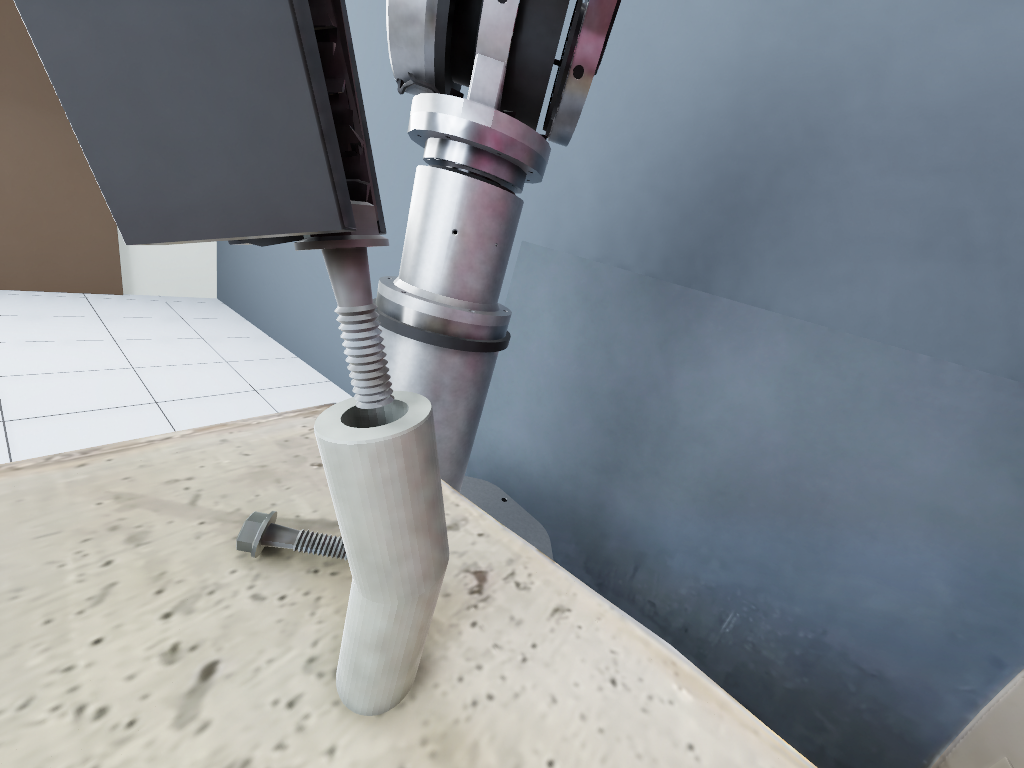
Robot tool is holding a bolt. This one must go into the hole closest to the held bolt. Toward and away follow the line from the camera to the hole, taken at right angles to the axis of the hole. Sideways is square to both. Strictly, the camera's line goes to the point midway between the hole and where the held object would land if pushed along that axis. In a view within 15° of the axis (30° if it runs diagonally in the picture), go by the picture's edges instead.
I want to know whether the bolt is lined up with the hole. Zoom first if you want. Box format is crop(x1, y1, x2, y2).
crop(270, 190, 530, 450)
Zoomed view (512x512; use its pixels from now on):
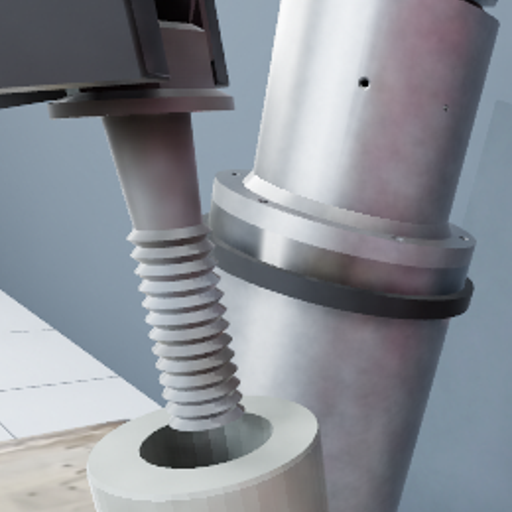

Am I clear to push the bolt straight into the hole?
Yes. It's lined up and straight, so guide it straight in.

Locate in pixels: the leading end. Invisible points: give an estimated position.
(207, 415)

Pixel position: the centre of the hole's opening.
(207, 437)

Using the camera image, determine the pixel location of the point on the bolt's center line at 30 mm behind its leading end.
(146, 114)

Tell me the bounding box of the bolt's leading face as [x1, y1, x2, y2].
[168, 400, 245, 431]

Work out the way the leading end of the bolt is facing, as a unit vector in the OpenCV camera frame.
[0.05, 0.93, 0.37]

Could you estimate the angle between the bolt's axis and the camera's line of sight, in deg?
68.6°

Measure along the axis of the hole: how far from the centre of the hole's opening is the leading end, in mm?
2.5 mm

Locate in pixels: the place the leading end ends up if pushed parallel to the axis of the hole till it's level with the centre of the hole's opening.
(211, 436)

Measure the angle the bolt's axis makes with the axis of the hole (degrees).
1.7°
